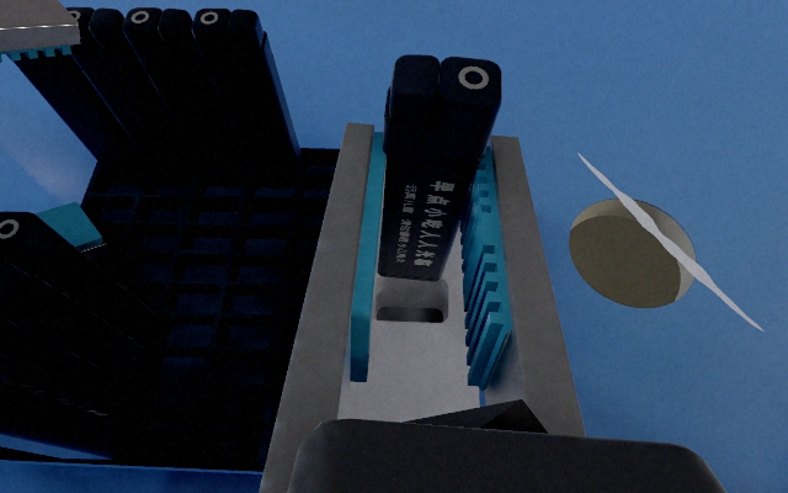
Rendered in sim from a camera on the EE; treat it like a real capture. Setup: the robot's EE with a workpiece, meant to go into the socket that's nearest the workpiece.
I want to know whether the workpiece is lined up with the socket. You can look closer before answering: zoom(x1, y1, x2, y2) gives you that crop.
zoom(260, 90, 590, 420)
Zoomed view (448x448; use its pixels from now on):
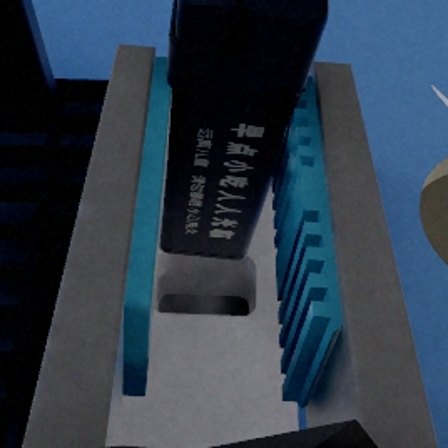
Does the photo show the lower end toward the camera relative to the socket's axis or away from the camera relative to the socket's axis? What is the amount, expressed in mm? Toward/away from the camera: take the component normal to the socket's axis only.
away, 7 mm
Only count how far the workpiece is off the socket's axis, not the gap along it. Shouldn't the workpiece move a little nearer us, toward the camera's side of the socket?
Yes
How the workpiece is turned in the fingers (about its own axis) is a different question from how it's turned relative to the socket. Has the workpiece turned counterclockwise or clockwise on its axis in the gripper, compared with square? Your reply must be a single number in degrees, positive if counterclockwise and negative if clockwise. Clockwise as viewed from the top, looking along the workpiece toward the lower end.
-1
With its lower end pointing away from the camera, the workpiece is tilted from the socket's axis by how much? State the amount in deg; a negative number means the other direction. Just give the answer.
1
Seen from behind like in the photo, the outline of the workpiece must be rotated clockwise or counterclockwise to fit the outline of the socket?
counterclockwise
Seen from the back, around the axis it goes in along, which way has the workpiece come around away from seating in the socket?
Clockwise
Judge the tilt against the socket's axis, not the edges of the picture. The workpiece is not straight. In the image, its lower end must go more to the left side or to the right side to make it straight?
right
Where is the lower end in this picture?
(203, 236)
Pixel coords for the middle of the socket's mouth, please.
(203, 283)
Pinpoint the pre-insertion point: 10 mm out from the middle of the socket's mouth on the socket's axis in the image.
(204, 266)
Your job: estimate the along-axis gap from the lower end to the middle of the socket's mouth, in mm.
12 mm
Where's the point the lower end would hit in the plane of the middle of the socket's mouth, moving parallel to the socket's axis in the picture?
(203, 257)
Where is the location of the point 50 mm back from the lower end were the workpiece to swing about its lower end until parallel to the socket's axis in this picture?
(204, 101)
